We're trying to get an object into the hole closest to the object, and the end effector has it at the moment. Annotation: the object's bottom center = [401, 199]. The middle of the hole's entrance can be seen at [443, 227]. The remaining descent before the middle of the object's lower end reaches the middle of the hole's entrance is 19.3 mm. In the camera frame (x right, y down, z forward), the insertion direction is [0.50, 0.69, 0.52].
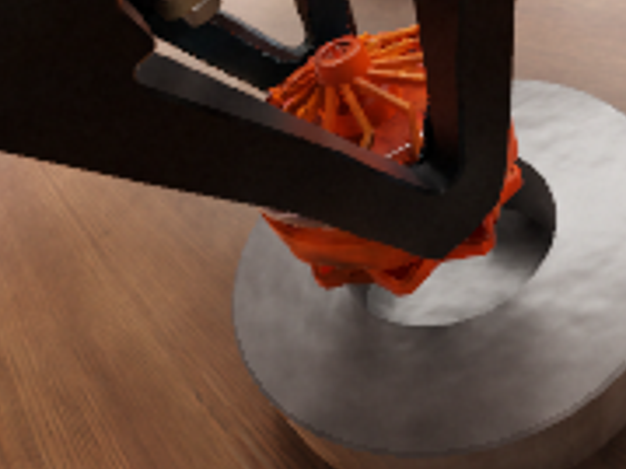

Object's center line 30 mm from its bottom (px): [350, 79]
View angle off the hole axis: 44 deg
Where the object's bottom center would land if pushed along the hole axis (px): [426, 259]
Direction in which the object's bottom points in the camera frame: [0.48, 0.71, 0.52]
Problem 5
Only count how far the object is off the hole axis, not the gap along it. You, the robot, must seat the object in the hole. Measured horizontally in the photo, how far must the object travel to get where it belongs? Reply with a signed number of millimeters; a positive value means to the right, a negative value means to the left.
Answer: +6 mm
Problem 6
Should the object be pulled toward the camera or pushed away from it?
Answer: pushed
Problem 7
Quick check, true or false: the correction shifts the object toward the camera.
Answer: False
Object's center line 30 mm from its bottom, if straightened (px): [347, 81]
